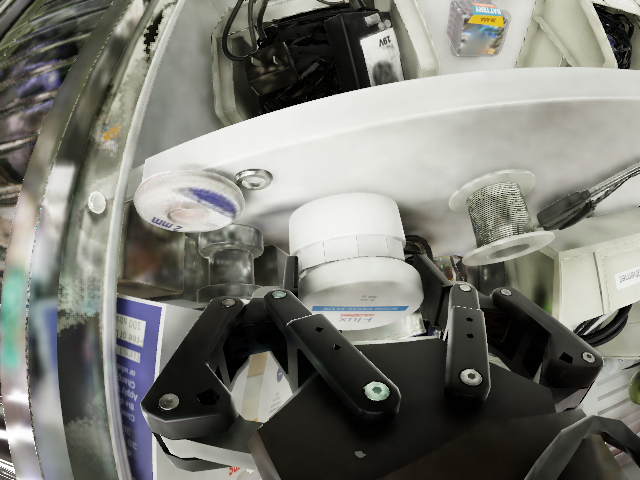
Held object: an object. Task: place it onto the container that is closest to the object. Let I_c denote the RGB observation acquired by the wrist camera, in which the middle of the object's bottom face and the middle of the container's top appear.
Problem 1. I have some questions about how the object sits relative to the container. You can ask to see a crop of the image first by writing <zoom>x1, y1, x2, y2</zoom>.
<zoom>160, 160, 400, 400</zoom>
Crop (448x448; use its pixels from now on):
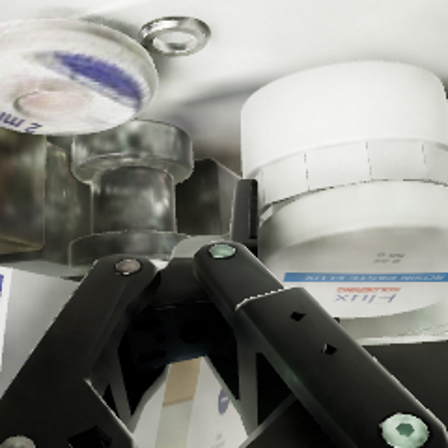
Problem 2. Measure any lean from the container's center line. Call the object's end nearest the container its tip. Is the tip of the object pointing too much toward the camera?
No
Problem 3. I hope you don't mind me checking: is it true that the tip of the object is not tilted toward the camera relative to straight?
Yes
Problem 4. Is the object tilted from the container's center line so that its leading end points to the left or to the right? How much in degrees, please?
right, 1°
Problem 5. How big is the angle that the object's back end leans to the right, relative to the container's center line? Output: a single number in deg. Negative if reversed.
-1
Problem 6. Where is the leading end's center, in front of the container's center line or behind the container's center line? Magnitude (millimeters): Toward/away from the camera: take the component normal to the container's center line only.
Can't tell exactly from this view: probably between 3.0 mm in front and 8.0 mm behind. I'd look again from closer, or from another side.
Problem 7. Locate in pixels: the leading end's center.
[370, 238]
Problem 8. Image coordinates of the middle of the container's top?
[356, 208]
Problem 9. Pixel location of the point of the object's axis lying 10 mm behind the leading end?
[374, 272]
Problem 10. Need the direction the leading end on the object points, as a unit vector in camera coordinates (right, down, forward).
[-0.04, -0.82, 0.57]
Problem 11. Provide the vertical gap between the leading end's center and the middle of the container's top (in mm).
9.0 mm
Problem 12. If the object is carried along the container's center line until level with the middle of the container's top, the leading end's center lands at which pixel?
[366, 207]
